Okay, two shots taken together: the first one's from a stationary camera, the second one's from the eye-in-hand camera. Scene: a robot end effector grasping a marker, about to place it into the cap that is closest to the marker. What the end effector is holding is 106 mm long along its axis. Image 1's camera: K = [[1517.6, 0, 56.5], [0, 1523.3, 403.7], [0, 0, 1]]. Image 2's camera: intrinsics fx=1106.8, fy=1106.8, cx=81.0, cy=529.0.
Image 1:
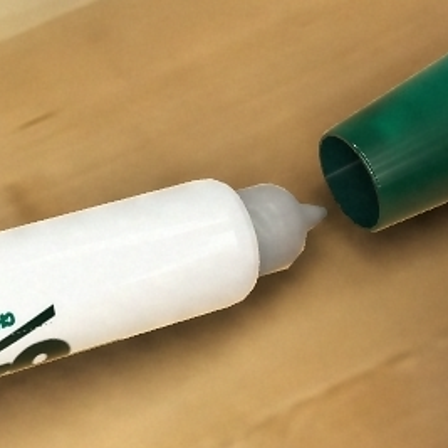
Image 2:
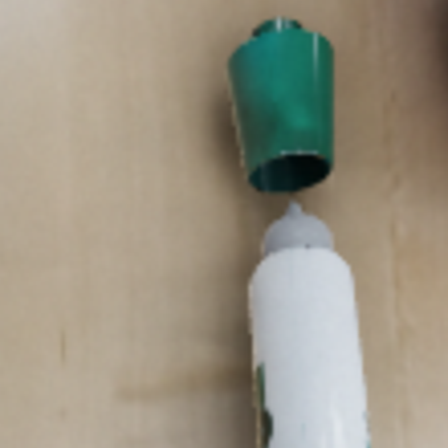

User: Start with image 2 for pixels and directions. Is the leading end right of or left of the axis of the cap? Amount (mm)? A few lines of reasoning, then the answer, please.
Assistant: Leading end at (293, 203), cap at (289, 173)
Gap along the axis ≈ 4.5 mm
Pushed straight in, it lands at (291, 180)
Its miss has a component of 1.1 px right
Scale that way ≈ 5.78 px/mm
Offset = 1.1 / 5.78 = 0.2 mm
Answer: 0.2 mm right
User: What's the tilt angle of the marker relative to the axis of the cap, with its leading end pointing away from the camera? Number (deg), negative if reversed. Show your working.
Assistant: If it were straight, the marker would be seen about 65° from end-on
It's seen about 52° from end-on
Its tail end leans 65 - 52 = 13° towards the camera, so its leading end points away from the camera
Answer: 13
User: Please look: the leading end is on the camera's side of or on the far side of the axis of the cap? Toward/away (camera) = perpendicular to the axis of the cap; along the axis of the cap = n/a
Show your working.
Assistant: Image 2: leading end at (293, 203), cap at (289, 173)
Image 1: leading end at (324, 211), cap at (349, 182)
Let g be the gap along the axis, d the offset away from image 2's camera, and s the offset to the right in image 2
s ≈ 0.2 mm
In image 2 it looks 5.1 mm out along the axis: 0.89 g + 0.45 d = 5.1
In image 1 it looks 2.0 mm across the axis (down is positive): 0.77 d + 0.64 s = 2.0
Solving: g = 4.5 mm, d = 2.4 mm
Answer: Far side
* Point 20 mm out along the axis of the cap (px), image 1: (225, 247)
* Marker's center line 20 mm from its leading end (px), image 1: (196, 248)
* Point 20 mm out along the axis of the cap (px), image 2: (299, 281)
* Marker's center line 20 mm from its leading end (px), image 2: (301, 298)
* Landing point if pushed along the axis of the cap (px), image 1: (352, 197)
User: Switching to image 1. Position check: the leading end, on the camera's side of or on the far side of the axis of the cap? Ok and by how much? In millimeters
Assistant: 1.4 mm to the far side
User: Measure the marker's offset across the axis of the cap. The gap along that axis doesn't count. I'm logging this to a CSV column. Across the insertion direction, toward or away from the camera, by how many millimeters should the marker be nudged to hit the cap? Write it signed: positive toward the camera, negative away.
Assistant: 1.4
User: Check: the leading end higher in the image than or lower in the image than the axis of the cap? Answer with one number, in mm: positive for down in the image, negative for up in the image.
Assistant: 2.0
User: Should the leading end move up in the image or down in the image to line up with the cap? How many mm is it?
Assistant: 2.0 mm up
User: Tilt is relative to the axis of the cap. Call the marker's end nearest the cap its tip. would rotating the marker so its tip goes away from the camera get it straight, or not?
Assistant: no
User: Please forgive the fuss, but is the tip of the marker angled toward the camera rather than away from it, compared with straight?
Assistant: No
